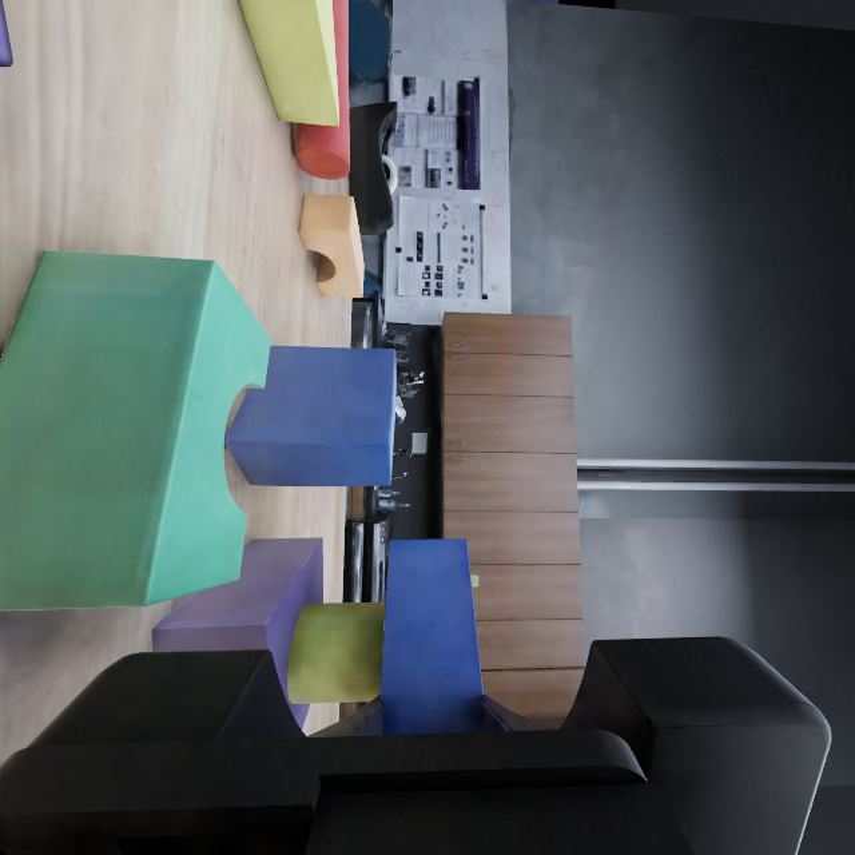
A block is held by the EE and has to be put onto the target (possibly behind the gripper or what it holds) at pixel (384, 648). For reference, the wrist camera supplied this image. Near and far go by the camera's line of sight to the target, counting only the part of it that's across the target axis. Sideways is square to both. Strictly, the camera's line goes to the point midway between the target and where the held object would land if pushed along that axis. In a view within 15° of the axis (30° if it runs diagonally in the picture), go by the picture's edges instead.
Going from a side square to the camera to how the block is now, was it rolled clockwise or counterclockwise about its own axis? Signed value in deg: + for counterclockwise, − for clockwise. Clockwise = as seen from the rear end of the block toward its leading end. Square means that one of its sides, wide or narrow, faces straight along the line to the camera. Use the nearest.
-11
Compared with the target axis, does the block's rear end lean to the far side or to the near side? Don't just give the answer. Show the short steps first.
If it were straight, the block would be seen about 88° from end-on
It's seen about 85° from end-on
Its rear end leans 88 - 85 = 3° to the near side, so its leading end points to the far side
Answer: Near side
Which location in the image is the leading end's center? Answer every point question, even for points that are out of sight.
(391, 651)
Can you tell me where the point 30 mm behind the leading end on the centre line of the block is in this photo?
(455, 650)
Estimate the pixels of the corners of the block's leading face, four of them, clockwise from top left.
(388, 537), (399, 594), (393, 763), (375, 765)
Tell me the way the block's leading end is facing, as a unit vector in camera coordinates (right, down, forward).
[-1.00, 0.02, -0.01]
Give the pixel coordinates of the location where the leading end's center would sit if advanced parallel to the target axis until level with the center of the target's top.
(385, 652)
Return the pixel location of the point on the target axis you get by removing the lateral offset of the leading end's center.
(390, 648)
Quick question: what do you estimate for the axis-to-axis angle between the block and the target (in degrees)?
3°
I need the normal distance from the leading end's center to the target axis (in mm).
4.1 mm
